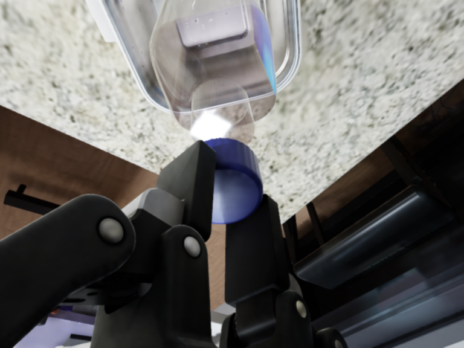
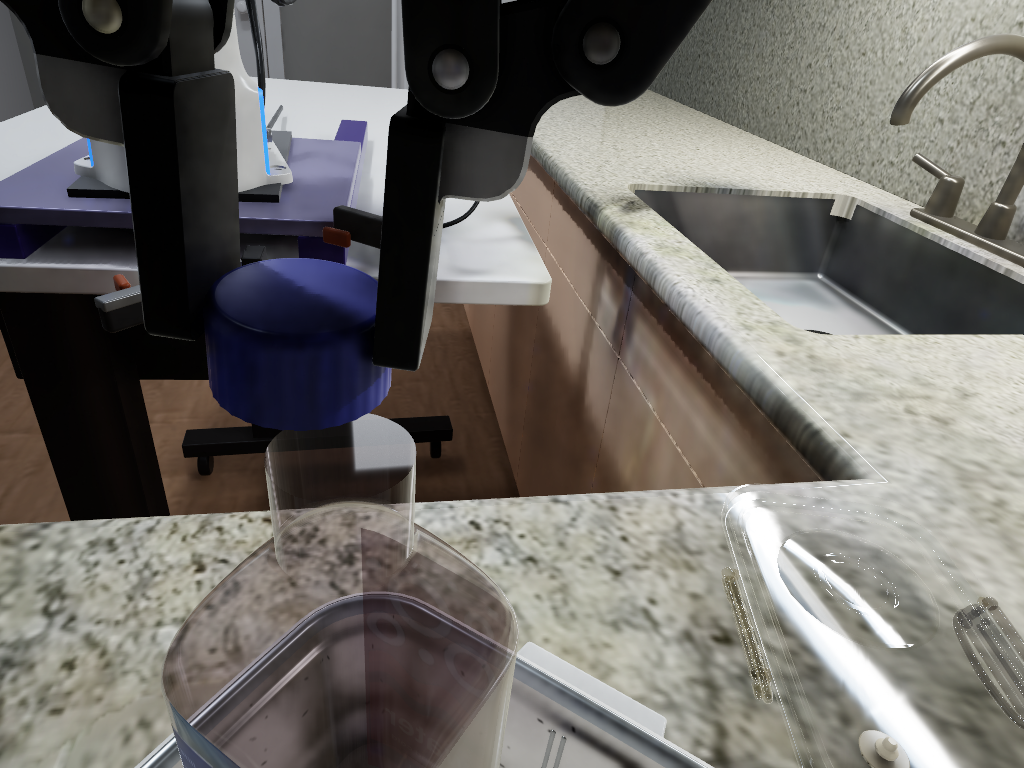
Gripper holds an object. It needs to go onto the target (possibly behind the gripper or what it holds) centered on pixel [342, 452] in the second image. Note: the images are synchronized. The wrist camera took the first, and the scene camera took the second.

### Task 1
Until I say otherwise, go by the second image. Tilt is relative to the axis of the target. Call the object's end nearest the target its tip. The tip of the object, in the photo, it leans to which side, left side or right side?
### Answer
left
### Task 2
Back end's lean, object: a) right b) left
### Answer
a
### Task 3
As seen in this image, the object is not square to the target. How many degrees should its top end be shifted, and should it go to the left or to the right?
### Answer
2 degrees, to the left
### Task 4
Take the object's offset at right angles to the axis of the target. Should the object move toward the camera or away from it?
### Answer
toward
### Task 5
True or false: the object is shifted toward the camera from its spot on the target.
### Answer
False
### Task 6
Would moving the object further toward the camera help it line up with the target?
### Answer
Yes
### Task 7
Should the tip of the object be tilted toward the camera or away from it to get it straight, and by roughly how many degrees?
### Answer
Toward the camera, 4°
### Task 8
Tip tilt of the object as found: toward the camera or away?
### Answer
As found, the tip is tilted 4° away from the camera.
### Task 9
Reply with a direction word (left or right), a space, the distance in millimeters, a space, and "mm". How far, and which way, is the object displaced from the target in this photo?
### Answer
left 5.8 mm
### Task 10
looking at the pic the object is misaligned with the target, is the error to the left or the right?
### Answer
to the left
